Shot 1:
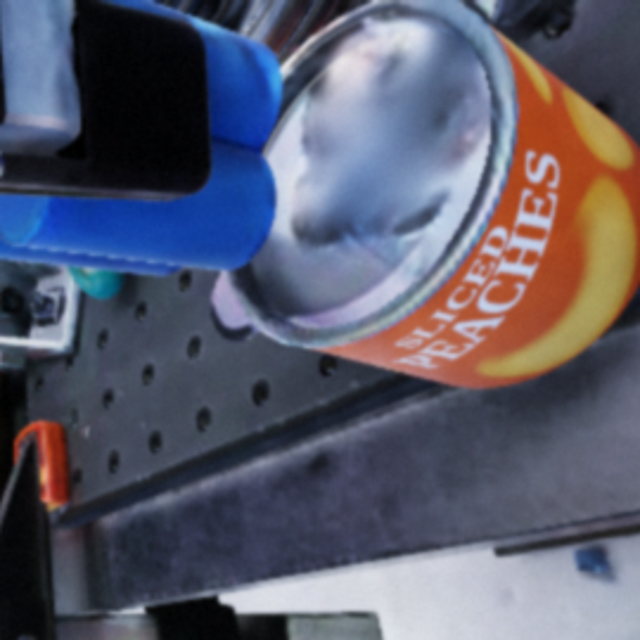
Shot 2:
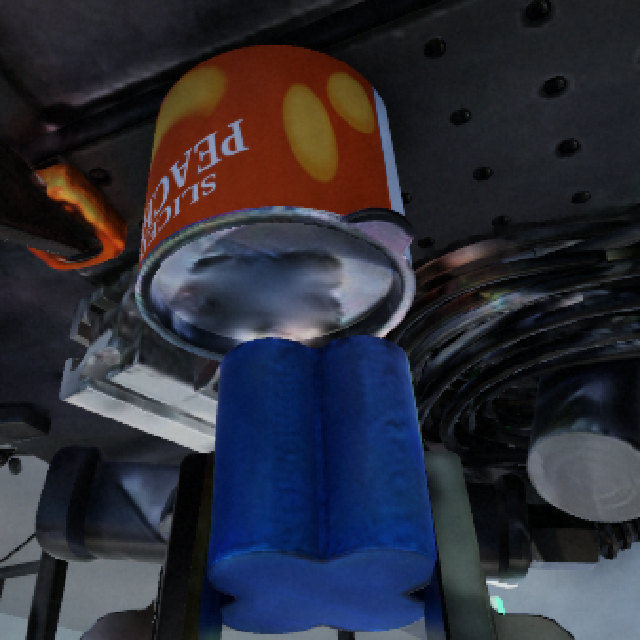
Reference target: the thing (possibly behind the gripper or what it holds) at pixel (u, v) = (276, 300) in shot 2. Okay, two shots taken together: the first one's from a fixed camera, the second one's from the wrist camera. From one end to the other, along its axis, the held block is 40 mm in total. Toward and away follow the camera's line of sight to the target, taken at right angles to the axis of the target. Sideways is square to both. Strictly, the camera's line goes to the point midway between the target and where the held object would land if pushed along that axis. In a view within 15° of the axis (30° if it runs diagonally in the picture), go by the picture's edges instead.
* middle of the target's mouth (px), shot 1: (336, 174)
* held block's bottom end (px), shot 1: (200, 167)
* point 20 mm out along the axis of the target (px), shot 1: (261, 139)
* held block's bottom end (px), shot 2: (314, 391)
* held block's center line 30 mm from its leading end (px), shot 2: (320, 536)
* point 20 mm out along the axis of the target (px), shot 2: (277, 378)
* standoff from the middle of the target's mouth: 26 mm
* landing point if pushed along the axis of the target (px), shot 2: (310, 287)
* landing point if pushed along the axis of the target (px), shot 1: (299, 208)

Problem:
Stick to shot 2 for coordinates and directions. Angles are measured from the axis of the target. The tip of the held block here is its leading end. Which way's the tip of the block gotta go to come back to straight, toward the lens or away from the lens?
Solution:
Toward

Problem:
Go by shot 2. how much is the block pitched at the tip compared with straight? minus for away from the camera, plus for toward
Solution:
-8°

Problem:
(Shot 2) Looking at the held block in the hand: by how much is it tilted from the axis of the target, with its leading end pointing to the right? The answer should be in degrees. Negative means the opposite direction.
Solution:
0

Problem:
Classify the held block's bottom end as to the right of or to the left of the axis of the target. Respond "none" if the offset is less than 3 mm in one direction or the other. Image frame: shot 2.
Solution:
right

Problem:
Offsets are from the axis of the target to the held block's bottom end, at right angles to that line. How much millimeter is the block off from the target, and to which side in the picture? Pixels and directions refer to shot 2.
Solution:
8 mm to the right

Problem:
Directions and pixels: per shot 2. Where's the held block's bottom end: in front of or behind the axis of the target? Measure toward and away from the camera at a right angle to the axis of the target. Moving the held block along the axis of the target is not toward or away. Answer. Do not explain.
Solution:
in front

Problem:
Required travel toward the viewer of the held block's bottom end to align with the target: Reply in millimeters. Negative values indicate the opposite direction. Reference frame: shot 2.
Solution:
-5

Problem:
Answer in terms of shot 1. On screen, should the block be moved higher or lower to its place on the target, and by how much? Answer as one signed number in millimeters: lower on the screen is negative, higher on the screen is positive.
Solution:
+8 mm

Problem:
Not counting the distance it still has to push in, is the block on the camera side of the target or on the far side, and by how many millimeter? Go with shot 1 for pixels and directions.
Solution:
On the far side, 5 mm.

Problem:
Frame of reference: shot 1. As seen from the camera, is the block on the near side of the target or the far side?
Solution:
far
